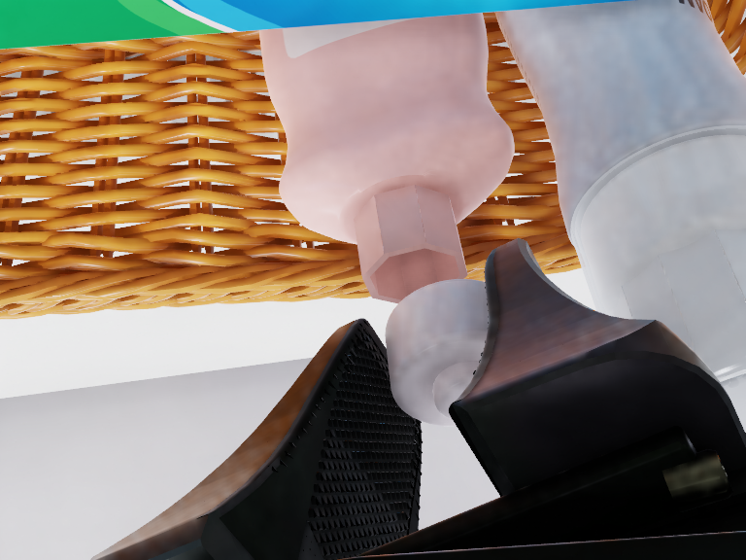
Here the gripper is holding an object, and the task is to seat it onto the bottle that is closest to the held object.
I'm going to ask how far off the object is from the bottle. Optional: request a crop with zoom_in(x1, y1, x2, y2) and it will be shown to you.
zoom_in(320, 200, 560, 440)
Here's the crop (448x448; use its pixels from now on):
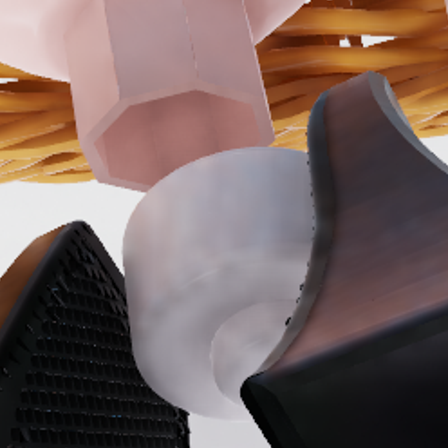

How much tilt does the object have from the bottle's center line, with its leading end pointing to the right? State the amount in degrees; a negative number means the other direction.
1

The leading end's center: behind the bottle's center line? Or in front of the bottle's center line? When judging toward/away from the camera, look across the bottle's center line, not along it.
Behind
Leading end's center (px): (246, 232)
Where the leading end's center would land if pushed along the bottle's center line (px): (232, 163)

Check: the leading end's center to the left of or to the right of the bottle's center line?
Right

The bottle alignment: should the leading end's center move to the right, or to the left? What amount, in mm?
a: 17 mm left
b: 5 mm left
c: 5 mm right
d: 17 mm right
b
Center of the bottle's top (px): (177, 141)
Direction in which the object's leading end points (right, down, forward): [-0.07, -0.69, 0.72]

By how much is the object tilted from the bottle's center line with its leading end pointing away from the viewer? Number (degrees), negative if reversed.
13

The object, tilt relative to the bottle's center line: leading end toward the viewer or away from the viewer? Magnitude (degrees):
Away, 13 deg

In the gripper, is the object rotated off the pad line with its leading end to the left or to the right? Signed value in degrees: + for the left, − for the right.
1
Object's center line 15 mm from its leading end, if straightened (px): (274, 367)
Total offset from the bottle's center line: 8 mm
